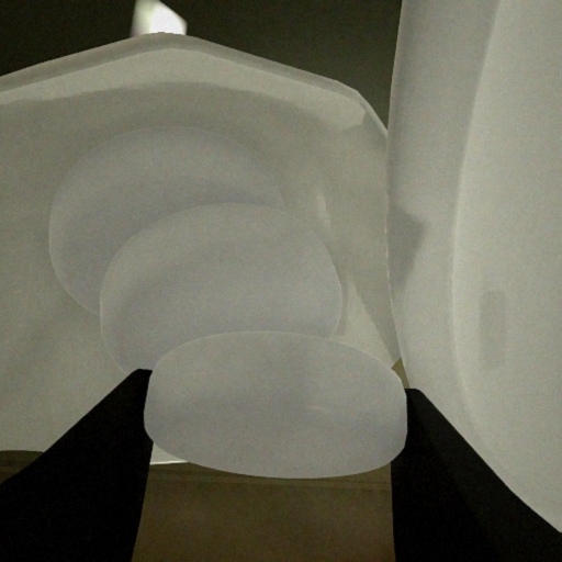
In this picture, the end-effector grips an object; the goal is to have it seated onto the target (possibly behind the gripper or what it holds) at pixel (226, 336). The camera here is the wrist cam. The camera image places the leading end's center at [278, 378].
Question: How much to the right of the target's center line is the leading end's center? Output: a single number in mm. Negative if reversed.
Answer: 7

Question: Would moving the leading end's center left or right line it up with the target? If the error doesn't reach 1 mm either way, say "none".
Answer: left

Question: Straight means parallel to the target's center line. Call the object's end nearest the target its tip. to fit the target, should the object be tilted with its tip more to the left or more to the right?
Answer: left

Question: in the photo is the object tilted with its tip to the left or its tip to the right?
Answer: right

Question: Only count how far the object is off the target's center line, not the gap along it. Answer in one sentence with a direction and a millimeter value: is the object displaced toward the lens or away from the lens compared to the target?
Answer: It is displaced 5 mm away from the lens.

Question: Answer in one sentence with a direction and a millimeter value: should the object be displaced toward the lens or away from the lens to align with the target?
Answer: It should be displaced 5 mm toward the lens.

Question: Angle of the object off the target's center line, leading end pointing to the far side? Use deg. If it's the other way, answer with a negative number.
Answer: -12.4

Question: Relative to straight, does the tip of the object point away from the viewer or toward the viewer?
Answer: toward
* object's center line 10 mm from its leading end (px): [274, 434]
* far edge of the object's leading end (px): [289, 417]
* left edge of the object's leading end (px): [159, 373]
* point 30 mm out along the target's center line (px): [254, 494]
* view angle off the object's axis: 68.8°
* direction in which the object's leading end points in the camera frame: [0.06, -0.87, 0.50]
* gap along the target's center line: 8 mm
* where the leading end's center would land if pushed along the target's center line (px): [270, 343]
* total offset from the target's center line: 9 mm
